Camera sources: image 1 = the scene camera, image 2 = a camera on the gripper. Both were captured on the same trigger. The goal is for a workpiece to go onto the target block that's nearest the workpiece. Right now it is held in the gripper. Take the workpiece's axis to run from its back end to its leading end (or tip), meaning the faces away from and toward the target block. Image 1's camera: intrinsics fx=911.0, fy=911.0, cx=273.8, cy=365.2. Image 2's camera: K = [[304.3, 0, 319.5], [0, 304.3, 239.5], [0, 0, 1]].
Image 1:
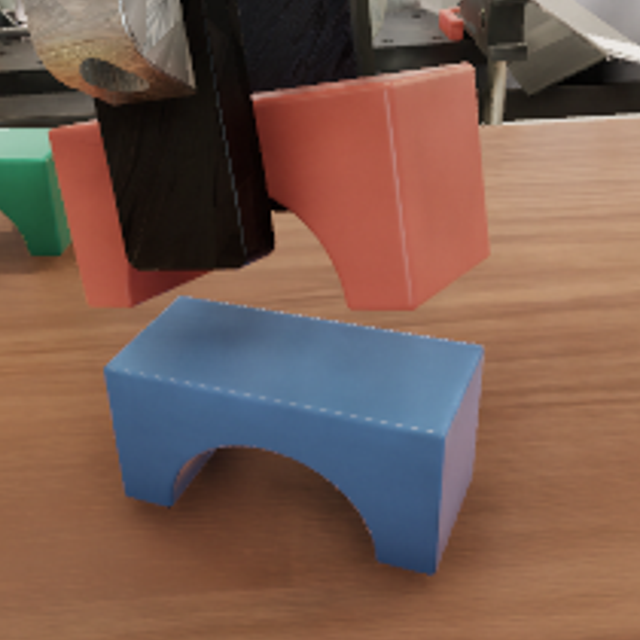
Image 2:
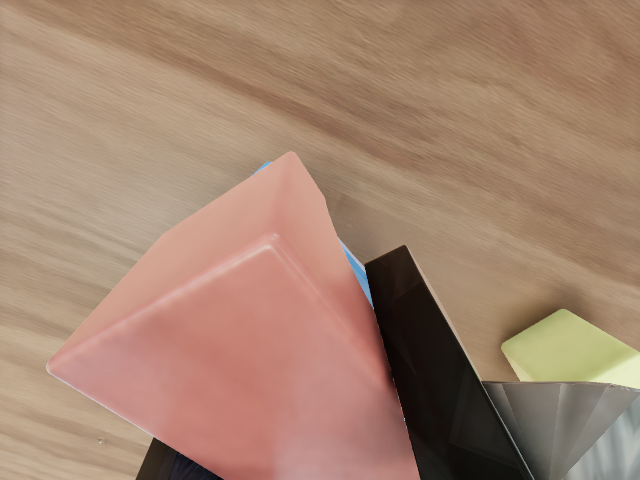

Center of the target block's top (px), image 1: [293, 355]
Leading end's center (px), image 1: [281, 284]
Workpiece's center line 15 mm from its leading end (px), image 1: [267, 191]
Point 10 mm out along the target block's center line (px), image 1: [291, 304]
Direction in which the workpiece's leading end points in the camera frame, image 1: [0.15, 0.94, 0.31]
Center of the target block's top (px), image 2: [304, 286]
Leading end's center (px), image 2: [315, 305]
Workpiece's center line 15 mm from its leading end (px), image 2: [316, 364]
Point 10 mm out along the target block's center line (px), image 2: [304, 303]
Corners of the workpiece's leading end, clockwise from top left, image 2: [161, 233], [293, 147], [431, 359], [329, 400]
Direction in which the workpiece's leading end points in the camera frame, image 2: [-0.02, -0.49, 0.87]
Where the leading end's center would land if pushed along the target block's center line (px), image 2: [314, 279]
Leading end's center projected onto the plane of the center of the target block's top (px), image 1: [285, 364]
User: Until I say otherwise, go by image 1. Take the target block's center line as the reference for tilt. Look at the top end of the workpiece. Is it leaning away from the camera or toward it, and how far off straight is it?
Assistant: Away from the camera, 14 degrees
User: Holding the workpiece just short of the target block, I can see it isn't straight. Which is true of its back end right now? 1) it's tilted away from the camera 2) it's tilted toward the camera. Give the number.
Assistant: 1
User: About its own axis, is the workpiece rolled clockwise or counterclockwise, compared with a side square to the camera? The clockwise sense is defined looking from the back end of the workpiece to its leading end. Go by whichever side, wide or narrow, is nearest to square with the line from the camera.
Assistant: Clockwise
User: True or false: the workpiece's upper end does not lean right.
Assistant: true
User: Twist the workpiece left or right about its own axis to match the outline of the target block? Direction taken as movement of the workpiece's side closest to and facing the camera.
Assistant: Right
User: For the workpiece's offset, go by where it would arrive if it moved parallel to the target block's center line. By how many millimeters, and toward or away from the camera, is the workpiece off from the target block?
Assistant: 3 mm toward the camera.
